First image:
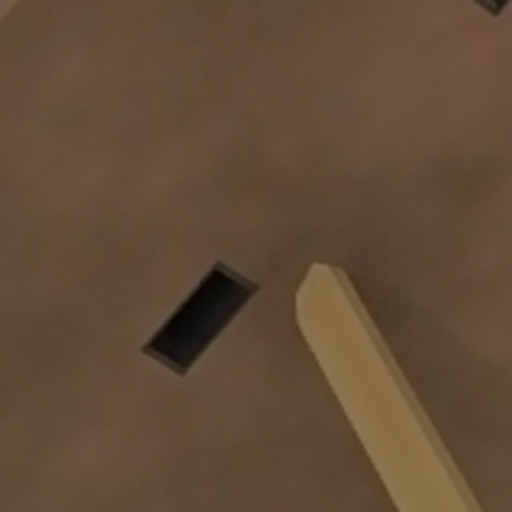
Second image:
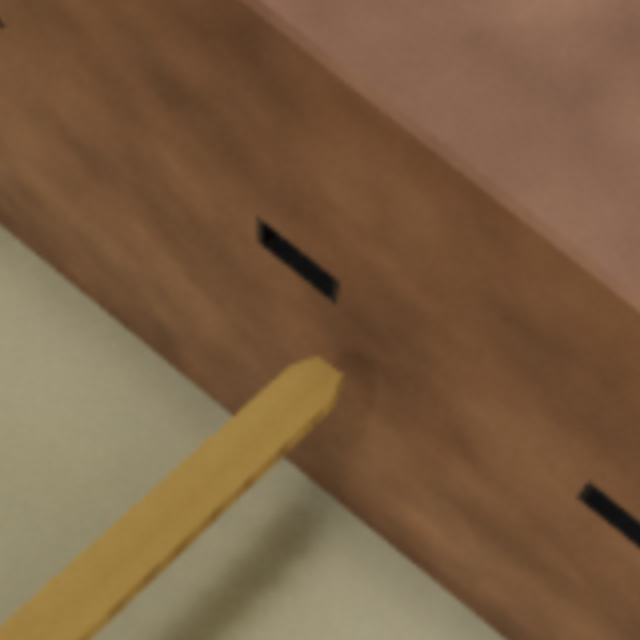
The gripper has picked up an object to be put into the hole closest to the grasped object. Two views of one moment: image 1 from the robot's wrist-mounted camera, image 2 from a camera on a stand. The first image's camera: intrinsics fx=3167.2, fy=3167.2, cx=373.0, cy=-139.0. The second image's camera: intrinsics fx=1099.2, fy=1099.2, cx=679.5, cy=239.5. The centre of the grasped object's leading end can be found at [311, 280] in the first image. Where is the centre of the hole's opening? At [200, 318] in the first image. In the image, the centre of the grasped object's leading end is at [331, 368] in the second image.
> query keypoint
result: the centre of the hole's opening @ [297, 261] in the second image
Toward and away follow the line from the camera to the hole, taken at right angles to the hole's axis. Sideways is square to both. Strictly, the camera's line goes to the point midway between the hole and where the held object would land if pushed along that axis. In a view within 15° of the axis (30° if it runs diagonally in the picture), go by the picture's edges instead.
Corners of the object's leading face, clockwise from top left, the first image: [317, 253], [331, 257], [305, 307], [291, 304]
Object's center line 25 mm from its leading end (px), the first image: [419, 474]
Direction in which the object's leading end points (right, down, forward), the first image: [-0.32, -0.44, 0.84]
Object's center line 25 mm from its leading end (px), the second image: [92, 589]
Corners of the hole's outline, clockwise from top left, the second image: [263, 222], [333, 278], [331, 299], [263, 244]
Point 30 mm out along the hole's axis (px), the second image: [7, 511]
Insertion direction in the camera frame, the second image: [0.54, -0.62, 0.57]
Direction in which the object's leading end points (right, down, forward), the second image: [0.56, -0.62, 0.55]
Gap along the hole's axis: 5 mm
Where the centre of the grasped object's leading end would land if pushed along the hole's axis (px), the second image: [370, 330]
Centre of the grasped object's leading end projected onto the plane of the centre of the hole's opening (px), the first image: [291, 247]
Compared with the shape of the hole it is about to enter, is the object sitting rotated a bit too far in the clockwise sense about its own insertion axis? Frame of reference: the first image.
No
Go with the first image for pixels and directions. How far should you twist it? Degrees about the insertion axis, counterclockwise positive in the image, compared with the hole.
-17
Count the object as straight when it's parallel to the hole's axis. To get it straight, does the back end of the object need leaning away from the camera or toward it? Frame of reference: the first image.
Toward the camera
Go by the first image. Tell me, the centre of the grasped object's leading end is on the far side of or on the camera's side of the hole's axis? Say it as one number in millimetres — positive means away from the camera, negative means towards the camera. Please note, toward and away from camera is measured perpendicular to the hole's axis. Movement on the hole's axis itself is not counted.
-2
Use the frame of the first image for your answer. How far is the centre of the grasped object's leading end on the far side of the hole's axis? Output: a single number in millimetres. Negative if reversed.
-2
